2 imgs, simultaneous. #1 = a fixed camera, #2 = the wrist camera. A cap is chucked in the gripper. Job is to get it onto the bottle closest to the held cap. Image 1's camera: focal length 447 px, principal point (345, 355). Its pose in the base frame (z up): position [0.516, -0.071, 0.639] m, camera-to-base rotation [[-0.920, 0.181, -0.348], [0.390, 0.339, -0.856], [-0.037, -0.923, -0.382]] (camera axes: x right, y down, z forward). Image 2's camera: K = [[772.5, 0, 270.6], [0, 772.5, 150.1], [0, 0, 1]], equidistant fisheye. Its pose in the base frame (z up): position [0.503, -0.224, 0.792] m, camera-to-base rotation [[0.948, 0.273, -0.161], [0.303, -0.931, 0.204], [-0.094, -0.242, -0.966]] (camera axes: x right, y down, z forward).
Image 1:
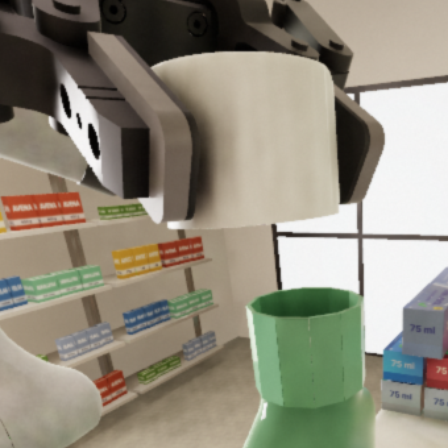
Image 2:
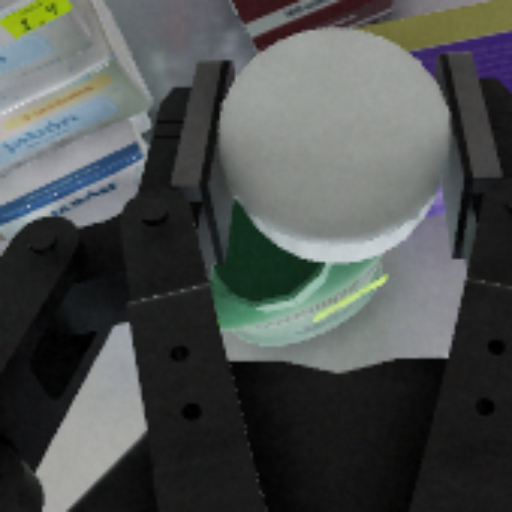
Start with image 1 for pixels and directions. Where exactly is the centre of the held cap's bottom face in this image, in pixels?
(256, 219)
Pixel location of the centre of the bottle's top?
(305, 300)
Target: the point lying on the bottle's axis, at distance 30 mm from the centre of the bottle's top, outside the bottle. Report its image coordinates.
(297, 202)
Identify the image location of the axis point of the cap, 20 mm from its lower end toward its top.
(245, 132)
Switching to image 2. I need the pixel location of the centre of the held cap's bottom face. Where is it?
(336, 169)
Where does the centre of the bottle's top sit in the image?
(258, 233)
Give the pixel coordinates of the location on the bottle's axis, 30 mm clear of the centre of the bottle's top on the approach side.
(243, 214)
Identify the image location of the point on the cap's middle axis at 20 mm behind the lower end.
(336, 149)
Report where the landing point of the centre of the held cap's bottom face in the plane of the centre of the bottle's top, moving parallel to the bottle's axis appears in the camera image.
(338, 192)
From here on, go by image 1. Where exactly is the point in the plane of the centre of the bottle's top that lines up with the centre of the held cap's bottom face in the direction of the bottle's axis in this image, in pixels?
(267, 321)
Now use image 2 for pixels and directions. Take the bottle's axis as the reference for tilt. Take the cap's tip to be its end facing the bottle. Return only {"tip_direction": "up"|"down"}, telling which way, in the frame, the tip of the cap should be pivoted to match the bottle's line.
{"tip_direction": "down"}
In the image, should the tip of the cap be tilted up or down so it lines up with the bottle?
down
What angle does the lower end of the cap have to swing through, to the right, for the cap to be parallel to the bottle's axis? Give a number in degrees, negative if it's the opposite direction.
0
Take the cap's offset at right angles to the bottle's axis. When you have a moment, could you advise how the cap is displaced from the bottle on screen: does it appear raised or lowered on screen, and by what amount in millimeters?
Raised, 10.0 mm
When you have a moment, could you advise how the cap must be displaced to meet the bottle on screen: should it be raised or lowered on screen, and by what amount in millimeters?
Lowered, 10.0 mm
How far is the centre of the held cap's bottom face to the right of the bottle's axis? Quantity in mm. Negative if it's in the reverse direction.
+20.0
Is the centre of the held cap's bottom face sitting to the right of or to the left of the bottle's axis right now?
Right
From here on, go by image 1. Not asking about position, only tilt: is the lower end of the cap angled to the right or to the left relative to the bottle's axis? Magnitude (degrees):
1 degree right
